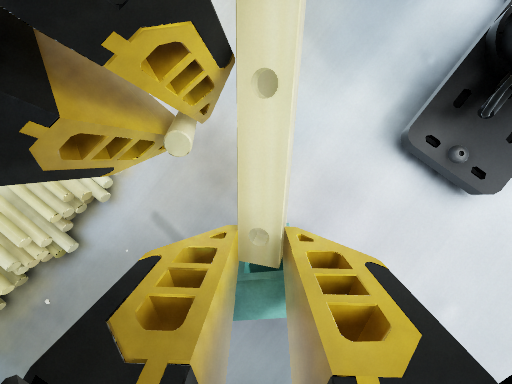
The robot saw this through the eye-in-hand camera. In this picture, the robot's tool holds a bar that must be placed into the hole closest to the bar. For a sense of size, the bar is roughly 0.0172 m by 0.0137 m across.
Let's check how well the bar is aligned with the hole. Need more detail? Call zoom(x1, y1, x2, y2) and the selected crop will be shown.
zoom(140, 104, 420, 384)
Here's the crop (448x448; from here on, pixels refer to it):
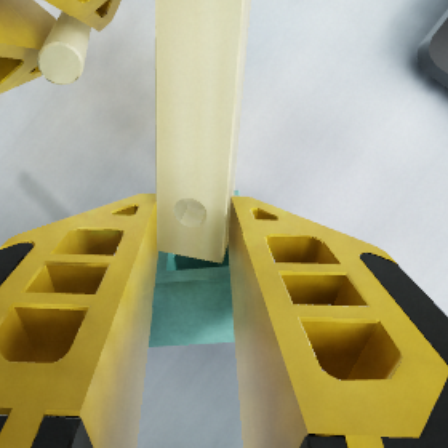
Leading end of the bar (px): [194, 240]
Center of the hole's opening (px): [199, 249]
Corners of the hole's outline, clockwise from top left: [169, 234], [229, 229], [233, 265], [166, 271]
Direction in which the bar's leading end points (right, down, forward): [-0.02, 0.91, 0.41]
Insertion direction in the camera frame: [0.13, 0.89, 0.44]
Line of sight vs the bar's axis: 51 degrees
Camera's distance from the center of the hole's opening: 12.0 cm
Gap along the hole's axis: 10.9 mm
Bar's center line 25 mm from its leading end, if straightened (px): [182, 159]
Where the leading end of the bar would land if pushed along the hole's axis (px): [199, 271]
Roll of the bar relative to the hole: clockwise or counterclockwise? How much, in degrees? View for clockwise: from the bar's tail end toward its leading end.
13 degrees clockwise
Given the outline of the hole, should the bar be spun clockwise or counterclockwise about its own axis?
Counterclockwise
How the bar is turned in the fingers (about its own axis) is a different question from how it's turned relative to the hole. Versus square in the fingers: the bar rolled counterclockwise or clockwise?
Clockwise
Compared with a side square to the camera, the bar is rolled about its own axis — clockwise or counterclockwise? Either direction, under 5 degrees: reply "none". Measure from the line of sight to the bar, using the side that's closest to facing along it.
Clockwise
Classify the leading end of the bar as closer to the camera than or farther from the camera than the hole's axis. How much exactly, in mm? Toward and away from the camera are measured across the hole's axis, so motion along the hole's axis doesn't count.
8.7 mm closer
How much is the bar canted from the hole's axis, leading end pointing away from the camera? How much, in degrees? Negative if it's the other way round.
-1
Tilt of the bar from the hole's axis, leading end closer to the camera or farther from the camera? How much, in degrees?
1 degree closer
